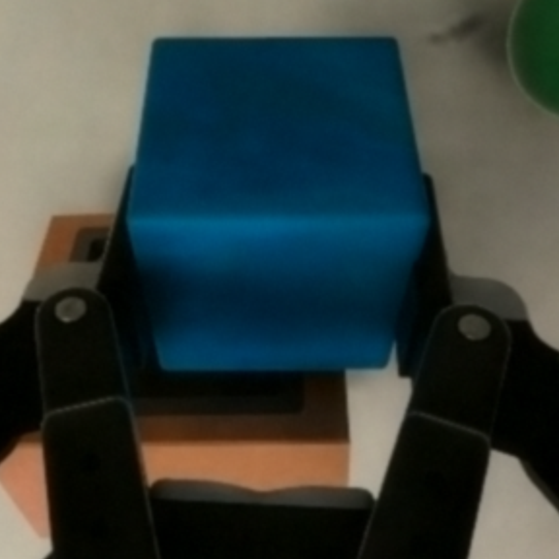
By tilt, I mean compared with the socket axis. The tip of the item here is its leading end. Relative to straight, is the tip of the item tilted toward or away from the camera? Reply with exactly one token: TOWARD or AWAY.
AWAY

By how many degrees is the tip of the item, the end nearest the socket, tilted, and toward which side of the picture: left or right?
3° to the left

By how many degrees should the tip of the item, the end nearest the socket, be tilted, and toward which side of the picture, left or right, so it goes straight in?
3° to the right

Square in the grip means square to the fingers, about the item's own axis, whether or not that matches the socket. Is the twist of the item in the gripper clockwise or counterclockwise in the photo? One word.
counterclockwise

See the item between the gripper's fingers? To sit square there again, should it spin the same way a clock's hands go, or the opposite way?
It should spin the same way as a clock's hands, by 3°.

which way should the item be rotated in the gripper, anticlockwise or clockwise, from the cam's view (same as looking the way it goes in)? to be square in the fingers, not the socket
clockwise

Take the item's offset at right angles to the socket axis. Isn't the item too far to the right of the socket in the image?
Yes

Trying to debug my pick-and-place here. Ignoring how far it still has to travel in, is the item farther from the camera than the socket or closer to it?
Closer
